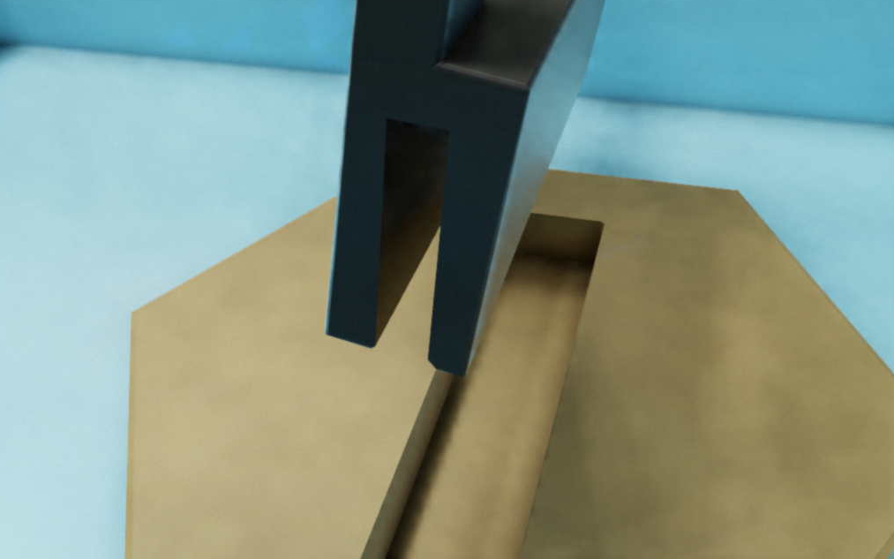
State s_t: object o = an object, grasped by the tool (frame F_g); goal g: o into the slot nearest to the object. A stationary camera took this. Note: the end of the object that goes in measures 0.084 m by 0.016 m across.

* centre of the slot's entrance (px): (499, 373)
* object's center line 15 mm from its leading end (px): (506, 77)
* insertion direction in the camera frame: [0.06, 0.75, 0.66]
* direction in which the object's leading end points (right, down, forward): [-0.15, 0.78, 0.61]
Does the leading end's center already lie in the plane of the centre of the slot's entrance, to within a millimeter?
no
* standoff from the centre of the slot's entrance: 39.3 mm
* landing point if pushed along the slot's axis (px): (493, 365)
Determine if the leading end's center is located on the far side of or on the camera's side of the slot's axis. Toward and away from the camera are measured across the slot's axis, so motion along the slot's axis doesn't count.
far side
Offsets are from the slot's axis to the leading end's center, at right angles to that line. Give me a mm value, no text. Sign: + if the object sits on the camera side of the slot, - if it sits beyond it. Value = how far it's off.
-2.0
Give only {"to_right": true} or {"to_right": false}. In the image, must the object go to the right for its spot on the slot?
{"to_right": true}
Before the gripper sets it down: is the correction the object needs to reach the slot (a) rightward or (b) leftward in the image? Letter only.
a
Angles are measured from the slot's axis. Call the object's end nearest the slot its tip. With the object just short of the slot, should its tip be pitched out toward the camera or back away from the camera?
Back away from the camera
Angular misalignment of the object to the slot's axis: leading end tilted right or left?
left
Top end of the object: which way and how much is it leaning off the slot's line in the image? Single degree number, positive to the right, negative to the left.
12°
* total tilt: 12 degrees
